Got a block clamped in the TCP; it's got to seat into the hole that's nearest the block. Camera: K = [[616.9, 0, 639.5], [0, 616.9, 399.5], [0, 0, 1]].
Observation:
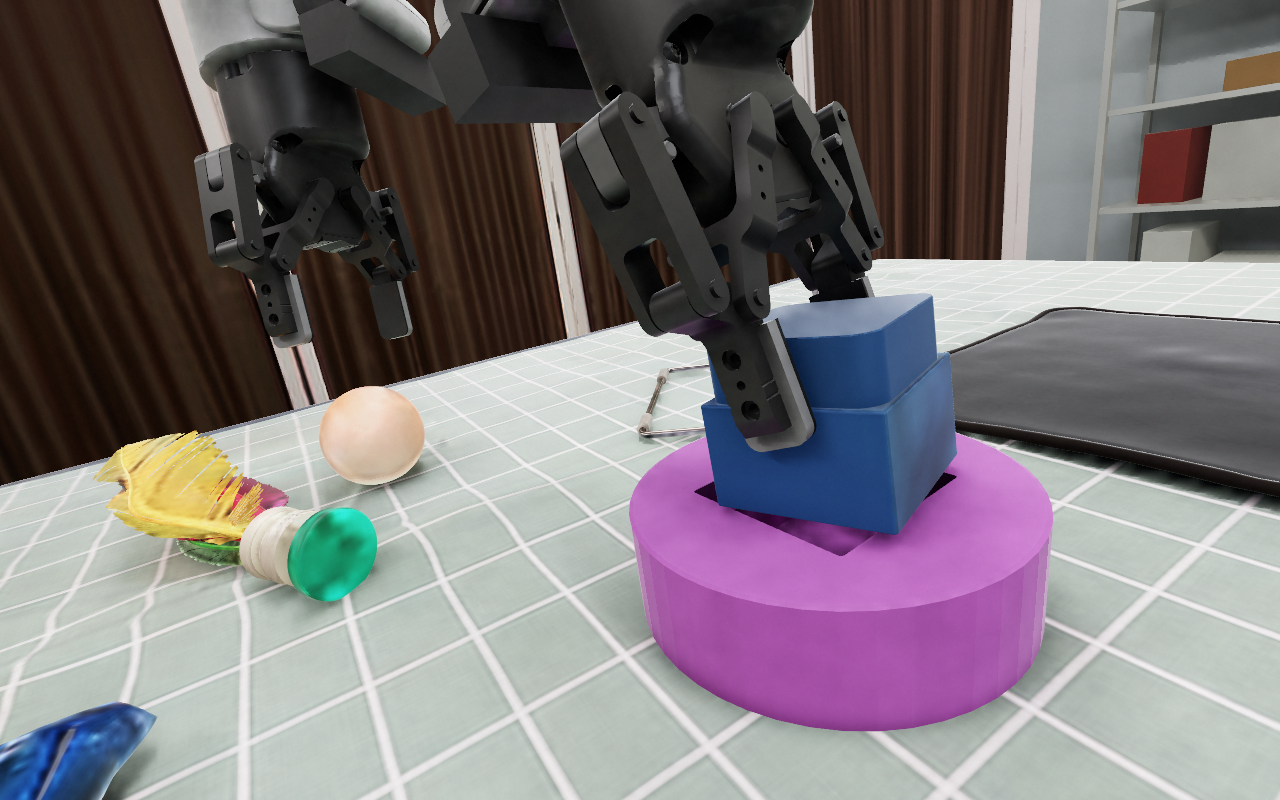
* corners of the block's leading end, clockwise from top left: (716, 506), (798, 441), (958, 453), (897, 536)
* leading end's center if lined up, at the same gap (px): (820, 476)
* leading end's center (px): (838, 479)

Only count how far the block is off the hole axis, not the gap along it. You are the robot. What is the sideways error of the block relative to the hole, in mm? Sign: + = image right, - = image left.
+6.2 mm

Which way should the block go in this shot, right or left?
It should go left.

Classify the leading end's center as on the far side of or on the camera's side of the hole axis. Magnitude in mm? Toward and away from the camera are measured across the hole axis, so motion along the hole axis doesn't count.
camera's side, 2.9 mm

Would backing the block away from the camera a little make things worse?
No
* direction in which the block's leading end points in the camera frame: [0.20, 0.95, 0.25]
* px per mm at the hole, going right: 2.8

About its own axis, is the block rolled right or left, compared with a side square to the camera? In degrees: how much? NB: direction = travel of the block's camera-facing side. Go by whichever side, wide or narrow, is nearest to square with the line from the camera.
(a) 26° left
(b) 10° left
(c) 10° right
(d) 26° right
a

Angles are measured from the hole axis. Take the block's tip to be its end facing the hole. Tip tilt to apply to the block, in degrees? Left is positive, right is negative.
+4°

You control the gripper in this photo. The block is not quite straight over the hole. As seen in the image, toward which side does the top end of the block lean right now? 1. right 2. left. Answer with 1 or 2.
2
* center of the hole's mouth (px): (820, 484)

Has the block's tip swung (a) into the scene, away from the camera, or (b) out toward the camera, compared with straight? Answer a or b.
b
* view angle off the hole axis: 63°
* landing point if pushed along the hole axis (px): (838, 487)

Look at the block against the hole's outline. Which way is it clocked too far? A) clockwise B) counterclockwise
B

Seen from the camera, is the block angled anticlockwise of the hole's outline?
Yes
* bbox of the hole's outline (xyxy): [692, 435, 958, 557]
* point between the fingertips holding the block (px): (830, 403)
